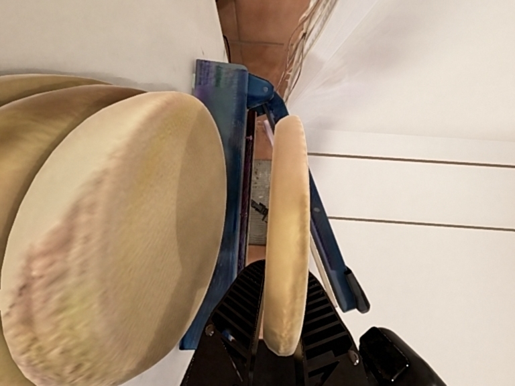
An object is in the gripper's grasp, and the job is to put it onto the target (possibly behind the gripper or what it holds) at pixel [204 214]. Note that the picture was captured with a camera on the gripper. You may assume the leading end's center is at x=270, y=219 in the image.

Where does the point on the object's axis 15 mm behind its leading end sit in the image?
x=289, y=221
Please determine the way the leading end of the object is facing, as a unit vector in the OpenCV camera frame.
[-0.99, -0.05, 0.11]
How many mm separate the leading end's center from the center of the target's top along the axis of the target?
49 mm
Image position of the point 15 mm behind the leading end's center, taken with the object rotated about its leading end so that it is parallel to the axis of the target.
x=289, y=220
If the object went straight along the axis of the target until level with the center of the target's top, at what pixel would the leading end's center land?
x=212, y=215
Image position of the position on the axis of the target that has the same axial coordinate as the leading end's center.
x=273, y=219
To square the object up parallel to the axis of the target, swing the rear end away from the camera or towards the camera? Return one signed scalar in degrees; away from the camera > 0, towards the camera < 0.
6
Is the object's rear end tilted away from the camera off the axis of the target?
No
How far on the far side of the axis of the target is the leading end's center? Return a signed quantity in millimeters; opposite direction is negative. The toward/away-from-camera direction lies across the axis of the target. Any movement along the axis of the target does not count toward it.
19
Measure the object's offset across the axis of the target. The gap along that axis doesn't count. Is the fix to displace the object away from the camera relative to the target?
No
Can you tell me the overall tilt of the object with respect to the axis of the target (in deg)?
6 degrees
